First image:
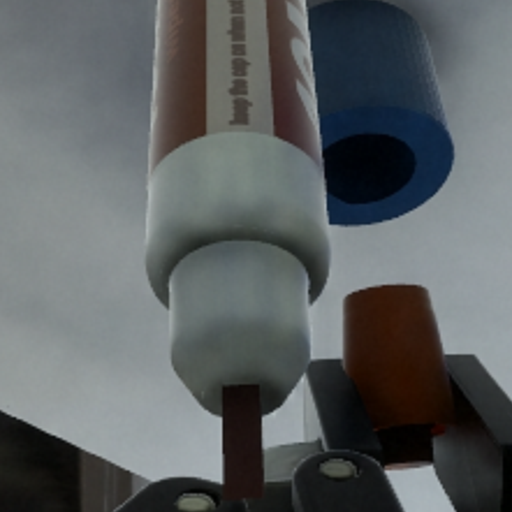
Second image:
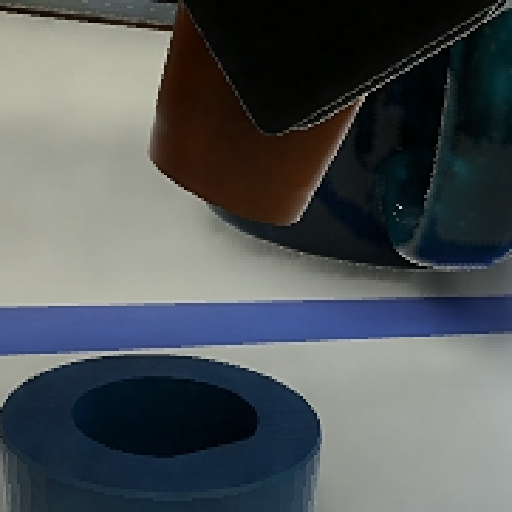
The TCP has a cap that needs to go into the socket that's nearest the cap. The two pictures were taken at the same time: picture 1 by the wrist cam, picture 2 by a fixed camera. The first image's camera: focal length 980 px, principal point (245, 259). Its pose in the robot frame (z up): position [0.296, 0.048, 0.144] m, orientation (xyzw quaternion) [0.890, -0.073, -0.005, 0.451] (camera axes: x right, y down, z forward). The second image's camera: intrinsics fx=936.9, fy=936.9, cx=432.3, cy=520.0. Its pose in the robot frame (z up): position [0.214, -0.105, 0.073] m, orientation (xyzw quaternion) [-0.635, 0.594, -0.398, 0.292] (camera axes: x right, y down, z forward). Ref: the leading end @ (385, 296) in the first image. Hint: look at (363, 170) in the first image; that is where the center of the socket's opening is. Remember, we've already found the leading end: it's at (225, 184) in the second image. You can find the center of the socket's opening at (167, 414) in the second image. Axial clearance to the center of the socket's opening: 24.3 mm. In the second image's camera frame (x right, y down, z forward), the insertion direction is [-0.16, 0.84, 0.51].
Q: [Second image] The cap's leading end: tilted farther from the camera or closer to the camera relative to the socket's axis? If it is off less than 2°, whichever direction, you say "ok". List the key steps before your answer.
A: If it were straight, the cap would be seen about 77° from end-on
It's seen about 73° from end-on
Its rear end leans 77 - 73 = 4° closer to the camera, so its leading end points farther from the camera
So: Farther
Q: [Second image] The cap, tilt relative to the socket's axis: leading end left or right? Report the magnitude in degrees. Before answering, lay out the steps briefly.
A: Leading end at (225, 184)
10 mm back along its center line: (264, 79)
If it were straight, that would be at (230, 67)
The difference has a component of 34.3 px right
At about 11.66 px/mm, that's 34.3 / 11.66 = 2.9 mm
Its rear end leans asin(2.9 / 10) = 17° that way, so its leading end points left
So: Left, 17°
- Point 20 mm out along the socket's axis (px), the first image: (378, 259)
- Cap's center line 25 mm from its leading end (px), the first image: (403, 445)
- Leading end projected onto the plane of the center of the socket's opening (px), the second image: (215, 418)
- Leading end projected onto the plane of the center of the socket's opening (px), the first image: (366, 187)
